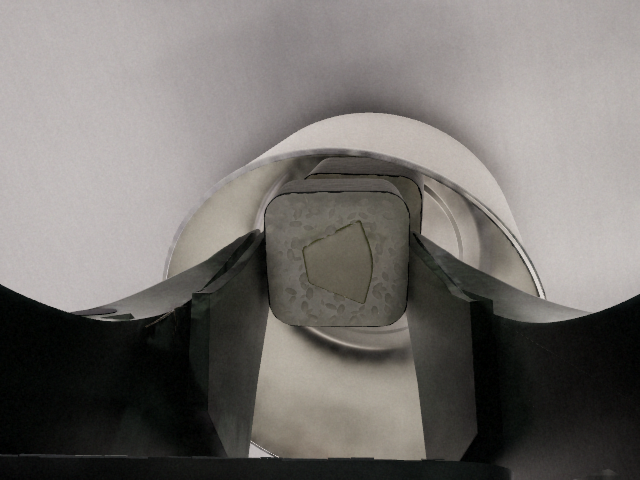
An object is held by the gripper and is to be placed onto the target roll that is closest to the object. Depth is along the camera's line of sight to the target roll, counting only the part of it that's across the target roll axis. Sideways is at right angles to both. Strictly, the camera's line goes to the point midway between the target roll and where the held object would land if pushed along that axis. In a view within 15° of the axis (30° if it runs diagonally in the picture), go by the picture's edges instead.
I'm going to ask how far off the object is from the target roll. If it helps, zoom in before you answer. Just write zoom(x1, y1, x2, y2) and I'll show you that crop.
zoom(190, 110, 450, 370)
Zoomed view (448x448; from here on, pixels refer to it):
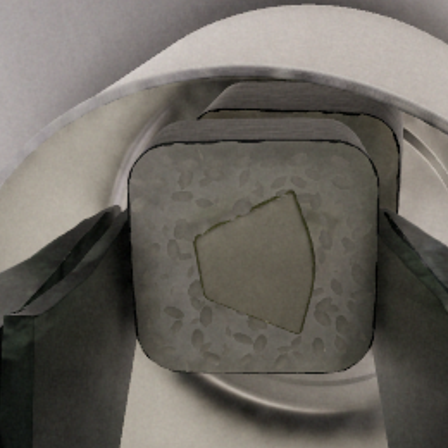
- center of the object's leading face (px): [255, 223]
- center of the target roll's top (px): [288, 214]
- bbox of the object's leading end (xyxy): [144, 115, 365, 321]
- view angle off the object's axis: 17 degrees
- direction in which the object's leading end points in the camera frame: [0.06, -0.29, 0.96]
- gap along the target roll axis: 6 mm
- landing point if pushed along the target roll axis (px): [261, 210]
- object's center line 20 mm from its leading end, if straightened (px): [232, 268]
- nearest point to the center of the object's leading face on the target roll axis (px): [282, 227]
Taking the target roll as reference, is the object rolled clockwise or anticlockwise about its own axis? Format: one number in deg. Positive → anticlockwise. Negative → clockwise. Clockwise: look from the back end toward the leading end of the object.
1
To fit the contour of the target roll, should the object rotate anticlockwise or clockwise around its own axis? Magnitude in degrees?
clockwise, 1 degree
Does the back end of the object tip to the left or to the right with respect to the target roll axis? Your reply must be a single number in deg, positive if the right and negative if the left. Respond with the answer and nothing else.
7
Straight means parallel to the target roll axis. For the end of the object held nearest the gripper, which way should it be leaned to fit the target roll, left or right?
left
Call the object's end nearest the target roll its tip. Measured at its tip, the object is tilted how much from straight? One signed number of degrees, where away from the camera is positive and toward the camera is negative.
+10°
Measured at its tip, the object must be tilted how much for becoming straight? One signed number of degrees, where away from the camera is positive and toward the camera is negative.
-10°
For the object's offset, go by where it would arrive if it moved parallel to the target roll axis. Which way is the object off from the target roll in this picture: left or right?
left
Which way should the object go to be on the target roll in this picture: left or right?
right
